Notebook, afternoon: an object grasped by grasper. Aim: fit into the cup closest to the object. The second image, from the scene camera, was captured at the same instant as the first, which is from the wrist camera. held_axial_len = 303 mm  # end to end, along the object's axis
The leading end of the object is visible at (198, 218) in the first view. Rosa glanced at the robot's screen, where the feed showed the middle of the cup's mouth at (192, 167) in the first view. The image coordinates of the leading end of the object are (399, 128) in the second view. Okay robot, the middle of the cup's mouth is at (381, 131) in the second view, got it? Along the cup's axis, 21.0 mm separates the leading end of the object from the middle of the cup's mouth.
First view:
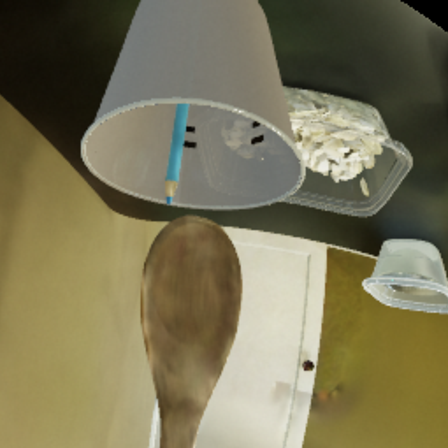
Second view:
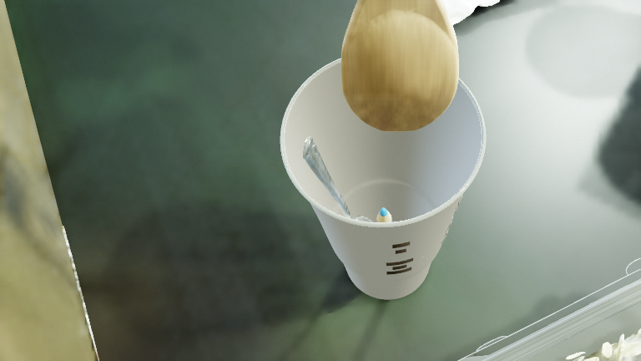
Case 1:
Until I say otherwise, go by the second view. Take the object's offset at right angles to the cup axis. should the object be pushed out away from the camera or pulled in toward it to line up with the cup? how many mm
pushed out away from the camera, 11 mm
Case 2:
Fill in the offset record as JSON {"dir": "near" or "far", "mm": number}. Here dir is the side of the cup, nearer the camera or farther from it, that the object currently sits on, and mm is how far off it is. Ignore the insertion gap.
{"dir": "near", "mm": 11}
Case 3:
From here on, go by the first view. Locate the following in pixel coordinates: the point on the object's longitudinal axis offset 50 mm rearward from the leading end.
(193, 318)
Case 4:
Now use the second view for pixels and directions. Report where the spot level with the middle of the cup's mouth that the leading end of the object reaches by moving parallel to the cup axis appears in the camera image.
(399, 151)
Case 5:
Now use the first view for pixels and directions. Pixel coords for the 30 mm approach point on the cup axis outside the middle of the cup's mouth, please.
(187, 225)
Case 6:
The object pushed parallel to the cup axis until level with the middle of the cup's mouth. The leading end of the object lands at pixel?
(201, 181)
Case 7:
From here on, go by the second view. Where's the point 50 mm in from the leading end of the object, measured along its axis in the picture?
(398, 46)
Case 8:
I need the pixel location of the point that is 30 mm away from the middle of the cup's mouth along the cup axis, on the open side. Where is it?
(379, 96)
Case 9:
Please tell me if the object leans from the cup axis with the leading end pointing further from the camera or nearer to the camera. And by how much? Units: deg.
Nearer, 8 degrees
